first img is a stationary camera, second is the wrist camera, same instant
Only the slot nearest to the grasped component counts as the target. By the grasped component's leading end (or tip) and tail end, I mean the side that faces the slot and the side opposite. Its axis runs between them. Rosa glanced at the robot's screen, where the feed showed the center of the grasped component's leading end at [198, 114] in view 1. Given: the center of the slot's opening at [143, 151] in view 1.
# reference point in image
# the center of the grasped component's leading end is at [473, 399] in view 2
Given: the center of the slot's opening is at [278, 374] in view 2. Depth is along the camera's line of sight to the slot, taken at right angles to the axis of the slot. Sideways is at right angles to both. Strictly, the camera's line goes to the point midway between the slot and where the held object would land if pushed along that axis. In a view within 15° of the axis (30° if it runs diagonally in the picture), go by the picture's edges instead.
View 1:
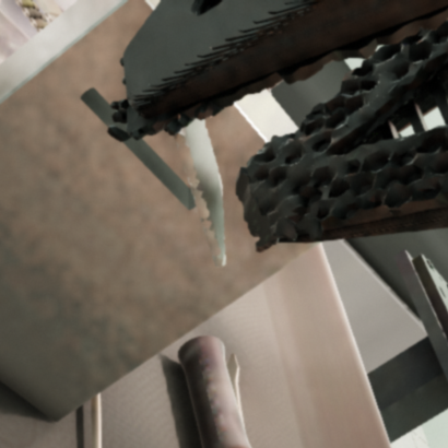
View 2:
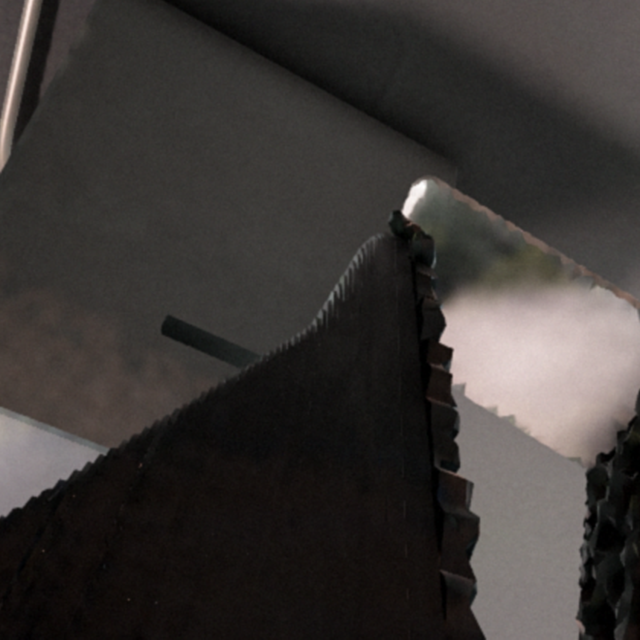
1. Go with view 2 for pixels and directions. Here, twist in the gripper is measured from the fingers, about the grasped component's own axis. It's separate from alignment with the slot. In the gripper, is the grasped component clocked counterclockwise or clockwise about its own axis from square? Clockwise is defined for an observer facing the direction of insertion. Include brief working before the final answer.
Across its leading end, its midline runs from [354, 326] to [597, 475]
Square in the fingers, that would run from [335, 358] to [603, 438]
So it's rolled about 25° clockwise
=> Clockwise

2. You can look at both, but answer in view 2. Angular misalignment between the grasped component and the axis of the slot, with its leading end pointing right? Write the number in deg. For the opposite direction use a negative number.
15

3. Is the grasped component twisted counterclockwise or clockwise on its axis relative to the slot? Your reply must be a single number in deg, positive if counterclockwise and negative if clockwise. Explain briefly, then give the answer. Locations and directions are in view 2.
Across its leading end, its midline runs from [354, 326] to [597, 475]
Matched to the slot, that would run from [335, 362] to [602, 434]
So it's rolled about 27° clockwise
=> -27

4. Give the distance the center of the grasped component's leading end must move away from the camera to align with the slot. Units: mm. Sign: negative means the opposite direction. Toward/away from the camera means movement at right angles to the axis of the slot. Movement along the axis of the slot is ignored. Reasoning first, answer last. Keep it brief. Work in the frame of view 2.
View 2: leading end at [473, 399], slot at [278, 374]
View 1: leading end at [198, 114], slot at [143, 151]
Let g be the gap along the axis, d the offset away from view 2's camera, and s the offset to the right in view 2
s ≈ 18.3 mm
In view 2 it looks 10.4 mm out along the axis: 0.7 g + 0.71 d - 0.06 s = 10.4
In view 1 it looks 7.6 mm across the axis (right is positive): -0.93 d - 0.38 s = 7.6
Solving: g = 32.3 mm, d = -15.6 mm
=> 15.6

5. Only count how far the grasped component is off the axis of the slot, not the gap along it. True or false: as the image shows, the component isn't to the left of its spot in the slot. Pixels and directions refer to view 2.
True

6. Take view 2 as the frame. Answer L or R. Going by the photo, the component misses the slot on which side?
R

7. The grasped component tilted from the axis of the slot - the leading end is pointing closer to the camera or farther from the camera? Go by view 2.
Closer

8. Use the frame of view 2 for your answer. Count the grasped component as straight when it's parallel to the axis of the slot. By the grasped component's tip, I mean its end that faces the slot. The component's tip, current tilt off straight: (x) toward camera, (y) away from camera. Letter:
x

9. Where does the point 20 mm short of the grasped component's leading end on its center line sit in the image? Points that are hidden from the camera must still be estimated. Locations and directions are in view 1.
[200, 204]

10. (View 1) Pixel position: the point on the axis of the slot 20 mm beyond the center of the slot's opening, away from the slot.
[137, 199]

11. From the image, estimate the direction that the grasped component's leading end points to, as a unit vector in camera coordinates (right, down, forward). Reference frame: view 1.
[-0.11, -0.74, 0.66]

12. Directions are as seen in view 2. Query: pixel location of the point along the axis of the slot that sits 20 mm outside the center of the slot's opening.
[356, 282]

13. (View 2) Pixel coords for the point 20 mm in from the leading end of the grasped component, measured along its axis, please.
[551, 246]

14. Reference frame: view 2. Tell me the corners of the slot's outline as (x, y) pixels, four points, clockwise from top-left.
[165, 313], [386, 411], [384, 431], [159, 333]

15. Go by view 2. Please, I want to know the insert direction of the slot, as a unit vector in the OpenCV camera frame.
[-0.59, 0.60, 0.55]

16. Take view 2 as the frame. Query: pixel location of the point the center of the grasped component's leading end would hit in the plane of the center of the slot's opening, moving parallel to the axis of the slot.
[322, 544]

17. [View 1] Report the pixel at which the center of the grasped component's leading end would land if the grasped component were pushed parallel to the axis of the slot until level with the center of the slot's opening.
[197, 46]
